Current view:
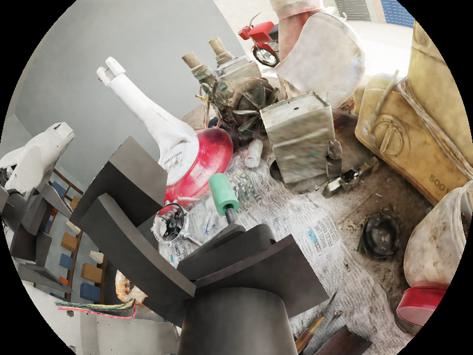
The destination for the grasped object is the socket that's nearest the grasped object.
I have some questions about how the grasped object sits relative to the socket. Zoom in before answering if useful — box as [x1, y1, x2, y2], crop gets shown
[180, 150, 280, 250]
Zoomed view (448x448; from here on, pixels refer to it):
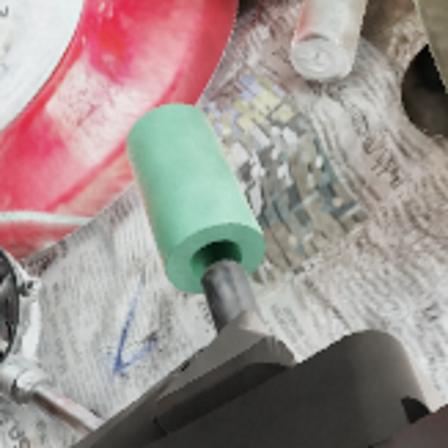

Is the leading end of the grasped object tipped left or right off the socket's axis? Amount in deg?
Right, 2 degrees

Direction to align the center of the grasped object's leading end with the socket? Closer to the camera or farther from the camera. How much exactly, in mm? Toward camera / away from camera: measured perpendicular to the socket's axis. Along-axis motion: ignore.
Closer, 2.2 mm
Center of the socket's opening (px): [216, 260]
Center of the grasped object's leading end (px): [221, 271]
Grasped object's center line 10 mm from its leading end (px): [231, 301]
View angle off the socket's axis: 51 degrees
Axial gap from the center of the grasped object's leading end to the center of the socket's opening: 2.4 mm
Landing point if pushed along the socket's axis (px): [218, 265]
